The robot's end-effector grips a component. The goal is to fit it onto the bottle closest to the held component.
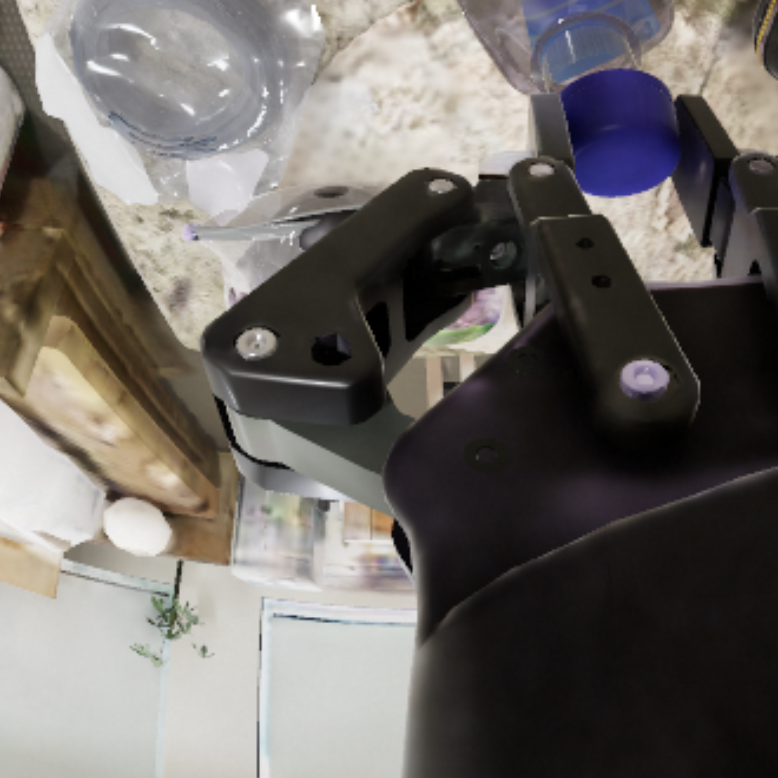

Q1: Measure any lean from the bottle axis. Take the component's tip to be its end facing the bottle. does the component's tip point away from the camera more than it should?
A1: no
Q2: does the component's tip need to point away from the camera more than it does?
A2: yes
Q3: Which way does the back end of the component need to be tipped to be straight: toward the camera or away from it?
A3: The back end needs to be tipped toward the camera.
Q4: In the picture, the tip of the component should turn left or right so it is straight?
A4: left
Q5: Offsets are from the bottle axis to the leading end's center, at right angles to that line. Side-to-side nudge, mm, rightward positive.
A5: -3 mm
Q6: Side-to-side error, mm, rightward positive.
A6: 3 mm
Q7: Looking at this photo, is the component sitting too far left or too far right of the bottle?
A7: It's sitting too far right.
